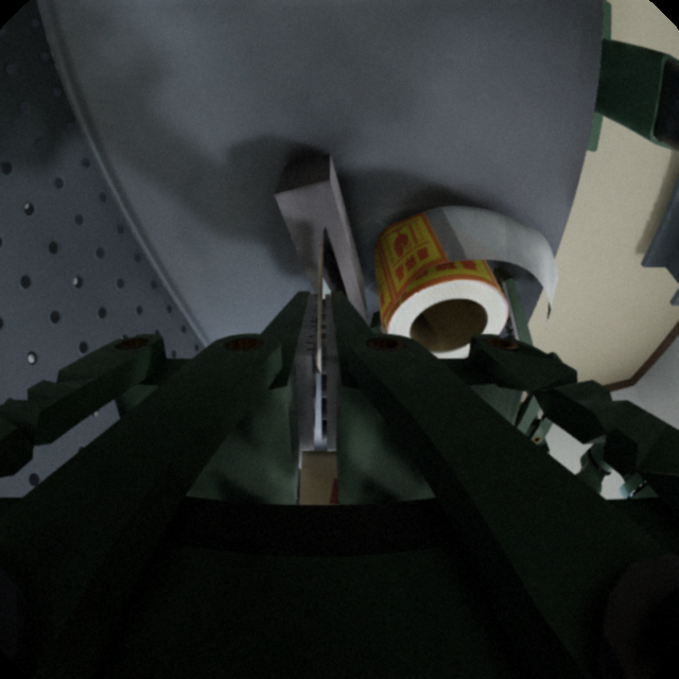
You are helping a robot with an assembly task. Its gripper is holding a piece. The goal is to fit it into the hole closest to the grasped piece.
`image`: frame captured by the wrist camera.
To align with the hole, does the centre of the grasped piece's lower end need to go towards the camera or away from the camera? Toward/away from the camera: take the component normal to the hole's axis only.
away
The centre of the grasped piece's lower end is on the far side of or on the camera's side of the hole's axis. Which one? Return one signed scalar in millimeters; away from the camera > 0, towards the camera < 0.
-1.6
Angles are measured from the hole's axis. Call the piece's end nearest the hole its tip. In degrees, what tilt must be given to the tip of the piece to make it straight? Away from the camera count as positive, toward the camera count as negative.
+5.9°
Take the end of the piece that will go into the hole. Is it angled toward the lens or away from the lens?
Toward the lens
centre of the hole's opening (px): [331, 274]
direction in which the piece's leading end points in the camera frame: [-0.03, -0.84, 0.54]
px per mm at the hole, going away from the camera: 1.6
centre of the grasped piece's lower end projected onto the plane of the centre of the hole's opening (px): [330, 272]
